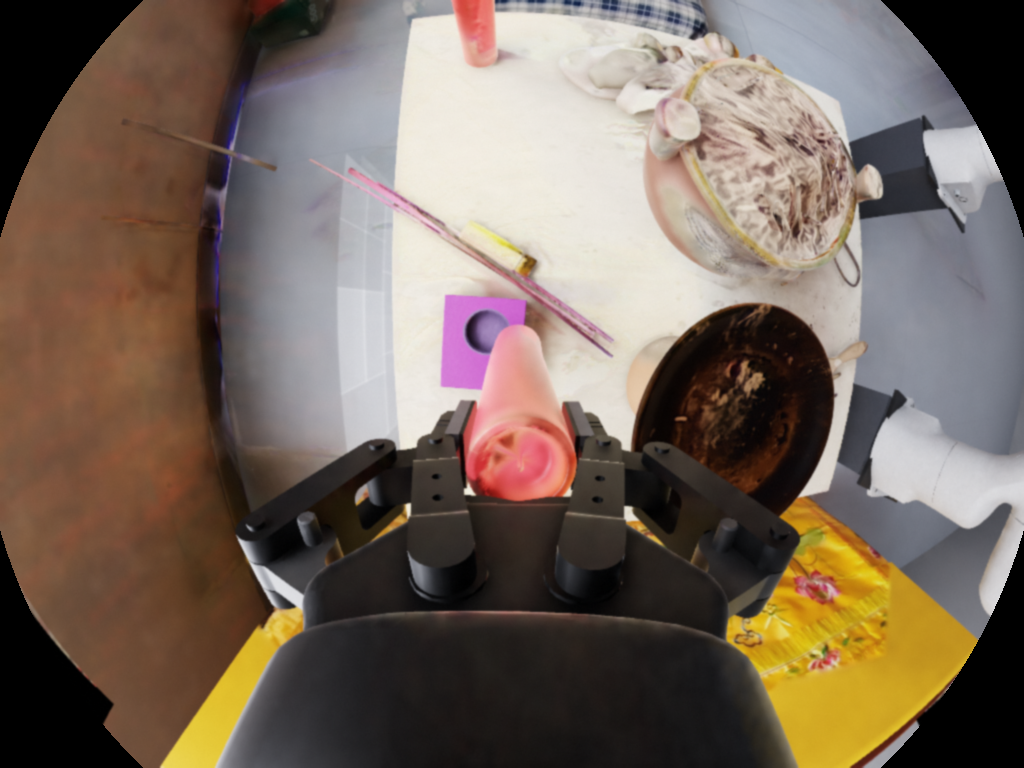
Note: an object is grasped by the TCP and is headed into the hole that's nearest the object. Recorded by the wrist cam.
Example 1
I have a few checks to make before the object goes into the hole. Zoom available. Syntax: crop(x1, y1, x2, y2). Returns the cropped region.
crop(440, 290, 620, 470)
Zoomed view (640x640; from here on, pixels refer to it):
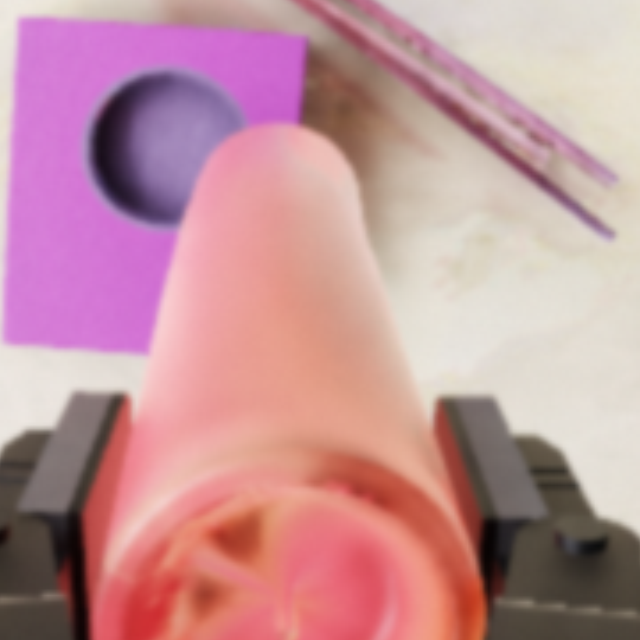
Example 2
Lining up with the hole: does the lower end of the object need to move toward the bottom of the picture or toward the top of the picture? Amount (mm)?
10.1 mm up
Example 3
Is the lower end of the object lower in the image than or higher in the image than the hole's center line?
lower
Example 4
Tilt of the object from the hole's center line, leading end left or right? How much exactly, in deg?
0°
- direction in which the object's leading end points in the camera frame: [0.00, -0.30, 0.95]
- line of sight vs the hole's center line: 6°
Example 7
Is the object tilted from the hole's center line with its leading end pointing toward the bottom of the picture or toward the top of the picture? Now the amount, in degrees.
5° up
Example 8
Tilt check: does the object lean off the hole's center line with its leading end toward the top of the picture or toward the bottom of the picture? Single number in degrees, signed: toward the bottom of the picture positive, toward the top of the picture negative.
-5
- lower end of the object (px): [277, 201]
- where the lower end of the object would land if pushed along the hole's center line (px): [275, 190]
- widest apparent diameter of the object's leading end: 163 px
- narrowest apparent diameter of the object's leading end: 155 px
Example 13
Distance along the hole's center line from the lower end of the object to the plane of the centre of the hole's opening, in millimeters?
Unclear when looking along the axis: about 19 to 52 mm. A look from the side would settle it.
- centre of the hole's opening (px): [166, 149]
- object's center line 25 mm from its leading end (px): [278, 225]
